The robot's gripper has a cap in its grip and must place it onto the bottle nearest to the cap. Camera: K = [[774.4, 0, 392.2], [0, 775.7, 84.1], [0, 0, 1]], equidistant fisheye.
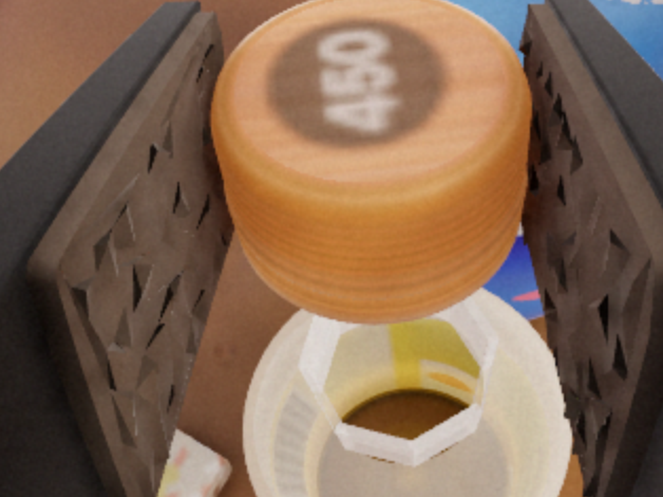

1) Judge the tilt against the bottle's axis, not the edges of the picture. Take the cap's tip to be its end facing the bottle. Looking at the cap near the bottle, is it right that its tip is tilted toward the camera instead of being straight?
Yes
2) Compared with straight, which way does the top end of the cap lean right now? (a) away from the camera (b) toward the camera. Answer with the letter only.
a
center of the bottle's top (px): (399, 353)
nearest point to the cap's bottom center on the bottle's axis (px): (392, 296)
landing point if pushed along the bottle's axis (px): (386, 275)
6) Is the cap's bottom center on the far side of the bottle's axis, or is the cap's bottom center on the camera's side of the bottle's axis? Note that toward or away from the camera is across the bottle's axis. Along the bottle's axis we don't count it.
far side
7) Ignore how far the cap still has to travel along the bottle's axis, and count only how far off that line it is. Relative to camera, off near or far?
Far
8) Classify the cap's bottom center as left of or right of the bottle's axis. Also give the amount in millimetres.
left, 0.4 mm
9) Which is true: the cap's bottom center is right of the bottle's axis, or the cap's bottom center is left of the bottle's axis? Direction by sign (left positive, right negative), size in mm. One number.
0.4
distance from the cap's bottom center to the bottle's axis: 11.3 mm
